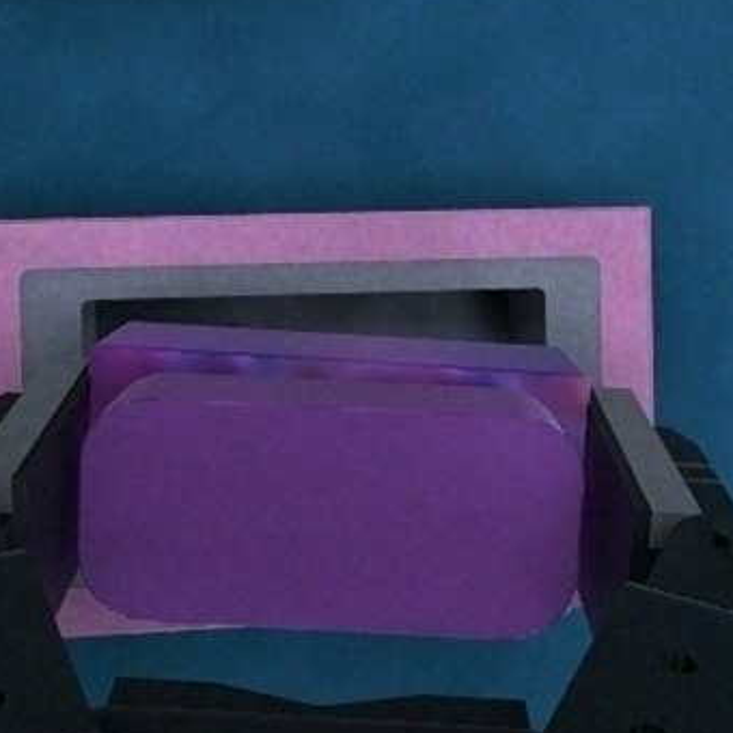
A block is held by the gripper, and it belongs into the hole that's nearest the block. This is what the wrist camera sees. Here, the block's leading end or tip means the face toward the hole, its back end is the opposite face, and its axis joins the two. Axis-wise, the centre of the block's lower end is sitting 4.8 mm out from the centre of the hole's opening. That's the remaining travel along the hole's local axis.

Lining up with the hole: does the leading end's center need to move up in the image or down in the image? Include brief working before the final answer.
Leading end at [338, 440], hole at [320, 419]
Gap along the axis ≈ 4.8 mm
Pushed straight in, it lands at [334, 435]
Its miss has a component of 16.2 px down in the image
Scale that way ≈ 6.87 px/mm
Offset = 16.2 / 6.87 = 2.4 mm
Answer: Up
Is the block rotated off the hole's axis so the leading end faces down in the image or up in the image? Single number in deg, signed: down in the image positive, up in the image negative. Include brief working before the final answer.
Leading end at [338, 440]
30 mm back along its center line: [335, 504]
If it were straight, that would be at [367, 484]
The difference has a component of 19.9 px down in the image
At about 8.6 px/mm, that's 19.9 / 8.6 = 2.3 mm
Its back end leans asin(2.3 / 30) = 4° that way, so its leading end points up in the image
Answer: -4
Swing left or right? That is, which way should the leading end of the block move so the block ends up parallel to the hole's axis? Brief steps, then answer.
Leading end at [338, 440]
30 mm back along its center line: [335, 504]
If it were straight, that would be at [367, 484]
The difference has a component of 31.1 px left
At about 8.57 px/mm, that's 31.1 / 8.57 = 3.6 mm
Its back end leans asin(3.6 / 30) = 7° that way, so its leading end points right
Answer: Left
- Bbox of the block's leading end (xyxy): [116, 320, 564, 559]
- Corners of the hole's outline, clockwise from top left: [80, 299], [545, 286], [550, 531], [87, 556]
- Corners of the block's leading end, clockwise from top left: [125, 320], [564, 346], [547, 559], [116, 533]
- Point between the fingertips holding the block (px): [335, 446]
